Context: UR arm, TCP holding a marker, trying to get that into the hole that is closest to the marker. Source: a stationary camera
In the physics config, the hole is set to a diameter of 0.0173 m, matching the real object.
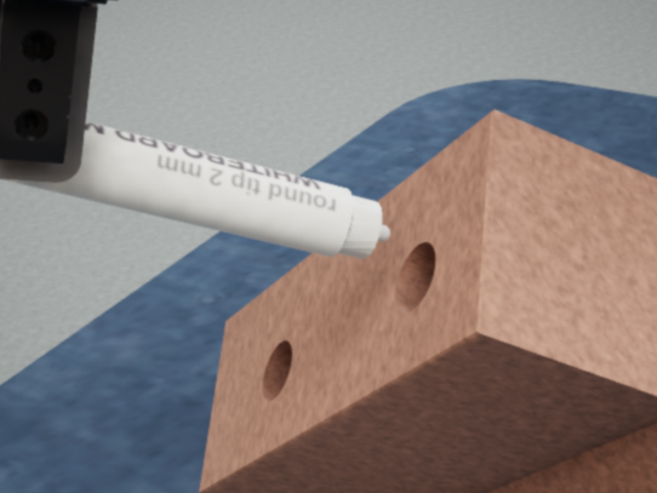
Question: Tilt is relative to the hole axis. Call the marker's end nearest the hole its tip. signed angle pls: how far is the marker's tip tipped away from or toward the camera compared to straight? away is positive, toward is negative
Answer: -2°
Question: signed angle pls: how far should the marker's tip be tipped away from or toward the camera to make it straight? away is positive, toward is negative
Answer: +2°
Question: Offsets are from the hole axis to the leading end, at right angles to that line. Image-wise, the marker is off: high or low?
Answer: High
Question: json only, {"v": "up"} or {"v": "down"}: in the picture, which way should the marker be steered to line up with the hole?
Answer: {"v": "down"}
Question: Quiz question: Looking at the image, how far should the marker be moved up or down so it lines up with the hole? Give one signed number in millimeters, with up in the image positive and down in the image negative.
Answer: -7.0 mm
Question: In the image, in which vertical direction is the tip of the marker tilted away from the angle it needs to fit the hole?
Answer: Up
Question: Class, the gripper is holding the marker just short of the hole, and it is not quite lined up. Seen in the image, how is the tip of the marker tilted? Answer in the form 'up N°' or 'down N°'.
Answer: up 6°
